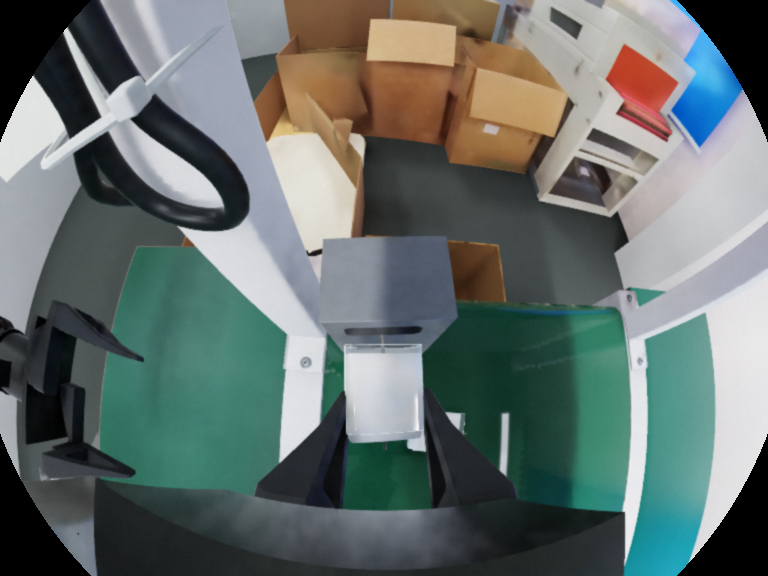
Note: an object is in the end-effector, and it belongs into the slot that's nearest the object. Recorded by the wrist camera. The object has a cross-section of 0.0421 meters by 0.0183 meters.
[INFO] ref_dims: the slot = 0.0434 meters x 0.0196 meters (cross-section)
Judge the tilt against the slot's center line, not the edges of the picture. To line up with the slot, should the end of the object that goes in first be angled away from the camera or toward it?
away

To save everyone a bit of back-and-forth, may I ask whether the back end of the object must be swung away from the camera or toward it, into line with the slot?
Toward
